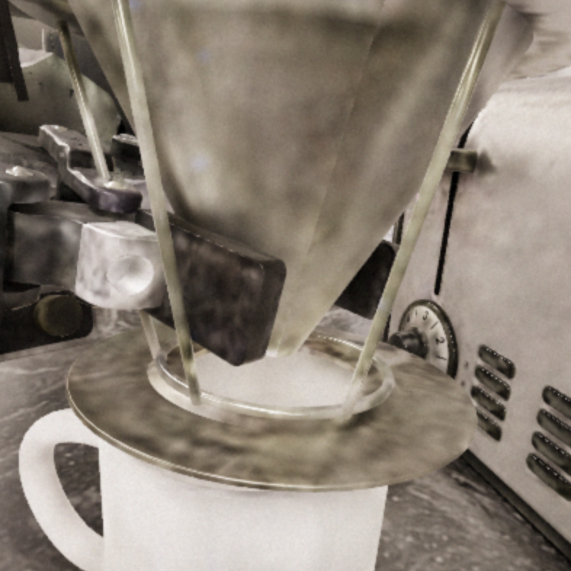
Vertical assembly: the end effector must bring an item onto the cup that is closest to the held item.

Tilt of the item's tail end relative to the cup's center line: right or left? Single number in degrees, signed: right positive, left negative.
2
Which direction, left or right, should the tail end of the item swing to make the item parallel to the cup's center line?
left
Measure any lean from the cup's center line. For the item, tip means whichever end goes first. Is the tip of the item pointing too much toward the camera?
Yes
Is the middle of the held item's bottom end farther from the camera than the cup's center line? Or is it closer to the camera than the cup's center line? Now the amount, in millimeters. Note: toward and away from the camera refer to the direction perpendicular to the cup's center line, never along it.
3 mm closer
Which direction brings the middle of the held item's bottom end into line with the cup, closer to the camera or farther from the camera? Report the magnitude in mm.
3 mm farther
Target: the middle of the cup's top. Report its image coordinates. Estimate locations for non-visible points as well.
[250, 398]
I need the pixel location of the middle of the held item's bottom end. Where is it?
[273, 377]
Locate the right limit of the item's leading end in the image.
[463, 394]
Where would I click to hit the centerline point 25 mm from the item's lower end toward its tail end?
[283, 284]
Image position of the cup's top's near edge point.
[240, 498]
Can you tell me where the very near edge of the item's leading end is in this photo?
[274, 492]
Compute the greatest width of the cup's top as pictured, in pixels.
301
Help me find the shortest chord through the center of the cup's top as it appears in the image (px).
157
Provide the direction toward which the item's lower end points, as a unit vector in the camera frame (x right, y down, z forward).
[-0.10, 0.97, 0.21]
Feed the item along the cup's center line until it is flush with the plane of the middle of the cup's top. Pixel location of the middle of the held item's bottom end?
[271, 404]
